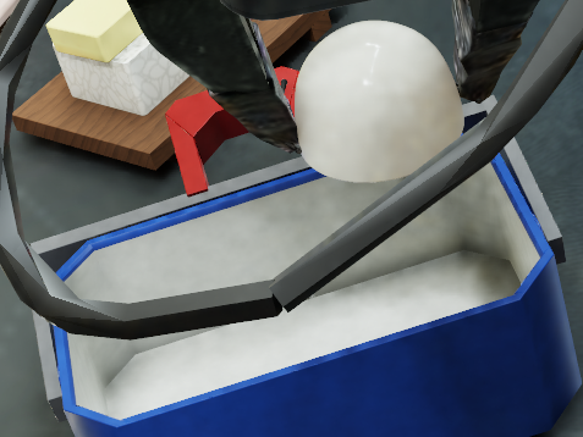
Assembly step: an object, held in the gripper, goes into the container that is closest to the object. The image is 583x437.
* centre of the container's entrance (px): [287, 267]
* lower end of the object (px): [381, 134]
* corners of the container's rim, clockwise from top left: [54, 256], [472, 122], [555, 280], [77, 432]
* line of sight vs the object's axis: 54°
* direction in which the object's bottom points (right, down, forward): [0.22, 0.79, 0.57]
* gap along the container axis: 3.6 cm
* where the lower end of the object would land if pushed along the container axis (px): [413, 250]
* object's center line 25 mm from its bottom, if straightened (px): [357, 46]
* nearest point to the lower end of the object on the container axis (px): [250, 154]

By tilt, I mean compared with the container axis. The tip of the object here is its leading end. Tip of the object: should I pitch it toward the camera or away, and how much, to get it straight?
Toward, 2°

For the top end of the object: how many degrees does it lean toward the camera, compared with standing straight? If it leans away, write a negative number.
+2°

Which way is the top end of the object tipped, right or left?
It's tipped right.

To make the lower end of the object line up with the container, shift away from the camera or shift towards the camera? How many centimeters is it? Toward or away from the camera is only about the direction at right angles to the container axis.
away, 0.8 cm

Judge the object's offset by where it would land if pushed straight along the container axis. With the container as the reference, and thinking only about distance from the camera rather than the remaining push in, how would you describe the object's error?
Closer to the camera than the target
